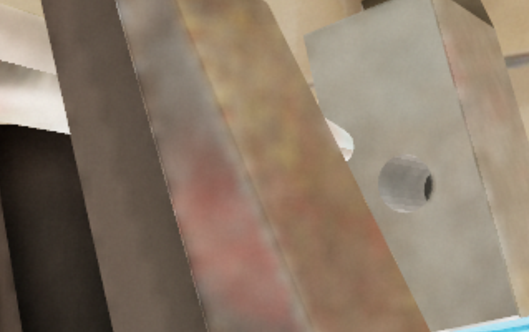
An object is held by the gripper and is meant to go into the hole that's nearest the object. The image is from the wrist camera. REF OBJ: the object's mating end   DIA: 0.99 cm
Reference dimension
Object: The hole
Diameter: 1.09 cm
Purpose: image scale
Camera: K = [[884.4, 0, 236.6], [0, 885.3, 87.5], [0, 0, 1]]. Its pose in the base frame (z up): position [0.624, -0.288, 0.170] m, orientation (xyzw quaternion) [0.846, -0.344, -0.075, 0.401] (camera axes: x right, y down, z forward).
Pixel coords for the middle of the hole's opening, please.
(404, 183)
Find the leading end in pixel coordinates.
(336, 146)
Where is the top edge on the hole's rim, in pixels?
(409, 154)
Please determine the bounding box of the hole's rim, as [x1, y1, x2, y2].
[378, 154, 432, 212]
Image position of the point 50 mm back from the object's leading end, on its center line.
(171, 105)
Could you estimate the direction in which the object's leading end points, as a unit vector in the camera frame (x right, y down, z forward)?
[0.48, 0.15, 0.86]
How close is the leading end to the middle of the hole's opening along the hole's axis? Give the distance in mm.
27.6 mm
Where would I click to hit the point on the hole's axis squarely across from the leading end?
(339, 173)
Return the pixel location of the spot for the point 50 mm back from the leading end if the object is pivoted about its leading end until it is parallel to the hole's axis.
(144, 107)
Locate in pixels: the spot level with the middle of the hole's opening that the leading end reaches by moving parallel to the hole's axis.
(402, 160)
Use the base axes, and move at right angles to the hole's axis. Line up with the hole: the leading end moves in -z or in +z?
+z
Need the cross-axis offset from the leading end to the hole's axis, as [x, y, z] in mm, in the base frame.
[-1.6, -1.5, 3.8]
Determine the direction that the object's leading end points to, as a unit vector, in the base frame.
[-0.07, -0.92, -0.39]
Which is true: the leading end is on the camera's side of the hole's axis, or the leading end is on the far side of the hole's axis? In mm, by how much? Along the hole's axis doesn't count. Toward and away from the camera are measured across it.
far side, 1.3 mm
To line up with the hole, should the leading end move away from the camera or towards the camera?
towards
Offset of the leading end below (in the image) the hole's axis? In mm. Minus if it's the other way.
-4.2
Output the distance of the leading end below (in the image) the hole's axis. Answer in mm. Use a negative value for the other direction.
-4.2
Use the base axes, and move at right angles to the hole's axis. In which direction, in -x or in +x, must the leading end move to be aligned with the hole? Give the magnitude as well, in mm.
-x, 1.6 mm
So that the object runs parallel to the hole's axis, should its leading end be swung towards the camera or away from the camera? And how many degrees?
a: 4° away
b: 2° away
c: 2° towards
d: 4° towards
d
